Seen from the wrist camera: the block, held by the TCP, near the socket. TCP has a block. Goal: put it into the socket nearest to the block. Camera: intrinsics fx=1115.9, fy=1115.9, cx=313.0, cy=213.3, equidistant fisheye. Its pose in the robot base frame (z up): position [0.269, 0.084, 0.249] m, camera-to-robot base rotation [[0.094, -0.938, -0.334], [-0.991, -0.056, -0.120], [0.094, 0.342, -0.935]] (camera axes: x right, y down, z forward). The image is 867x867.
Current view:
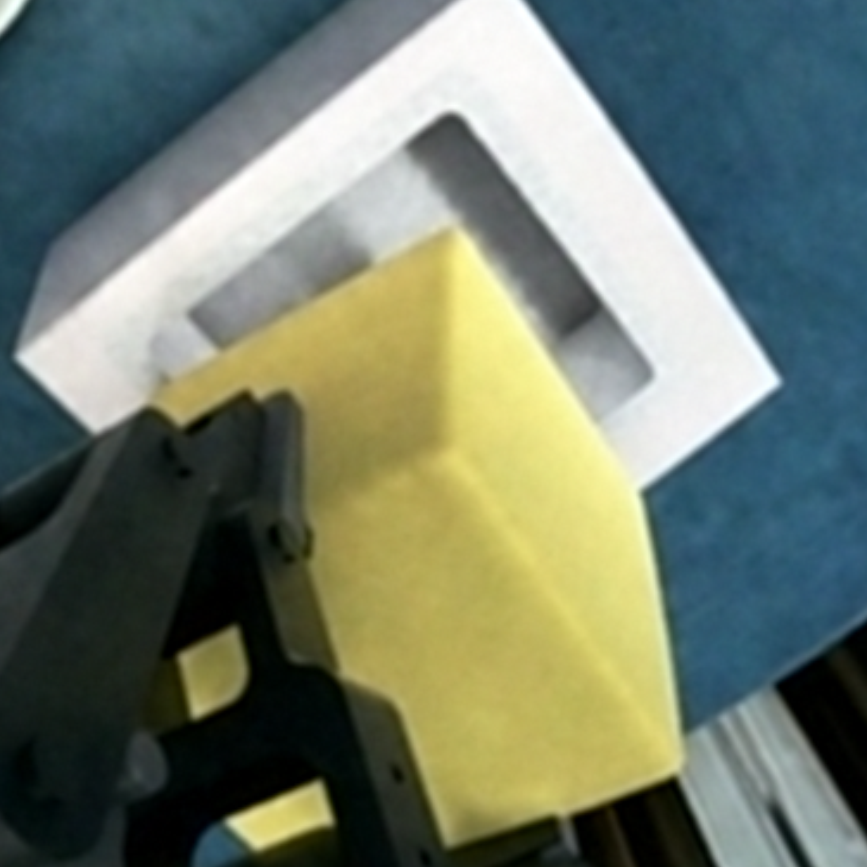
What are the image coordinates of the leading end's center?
[396, 449]
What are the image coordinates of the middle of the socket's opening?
[413, 365]
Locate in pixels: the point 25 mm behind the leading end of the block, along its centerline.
[385, 529]
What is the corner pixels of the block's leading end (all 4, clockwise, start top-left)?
[146, 391], [455, 215], [642, 498], [348, 629]
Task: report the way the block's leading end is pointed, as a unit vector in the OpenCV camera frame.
[0.14, -0.37, 0.92]
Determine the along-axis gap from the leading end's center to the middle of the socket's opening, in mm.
10.4
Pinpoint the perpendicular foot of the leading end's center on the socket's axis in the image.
[422, 391]
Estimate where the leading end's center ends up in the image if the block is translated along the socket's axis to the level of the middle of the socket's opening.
[388, 421]
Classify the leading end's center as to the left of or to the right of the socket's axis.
left
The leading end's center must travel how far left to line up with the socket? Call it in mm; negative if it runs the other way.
-8.1
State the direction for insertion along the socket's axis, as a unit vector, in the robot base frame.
[0.00, 0.00, -1.00]
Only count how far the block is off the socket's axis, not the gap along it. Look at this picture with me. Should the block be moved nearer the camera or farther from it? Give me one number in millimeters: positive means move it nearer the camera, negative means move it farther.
+10.5 mm
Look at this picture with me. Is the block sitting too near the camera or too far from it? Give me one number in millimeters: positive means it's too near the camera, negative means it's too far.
-10.5 mm
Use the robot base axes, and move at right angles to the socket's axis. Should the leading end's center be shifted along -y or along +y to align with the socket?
-y
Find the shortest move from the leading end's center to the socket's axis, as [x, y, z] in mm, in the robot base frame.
[12.9, -3.3, 0.0]
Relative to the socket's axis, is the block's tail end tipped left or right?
left
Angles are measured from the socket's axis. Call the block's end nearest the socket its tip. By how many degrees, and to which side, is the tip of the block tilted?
13.5° to the right
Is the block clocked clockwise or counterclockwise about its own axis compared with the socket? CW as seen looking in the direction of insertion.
clockwise
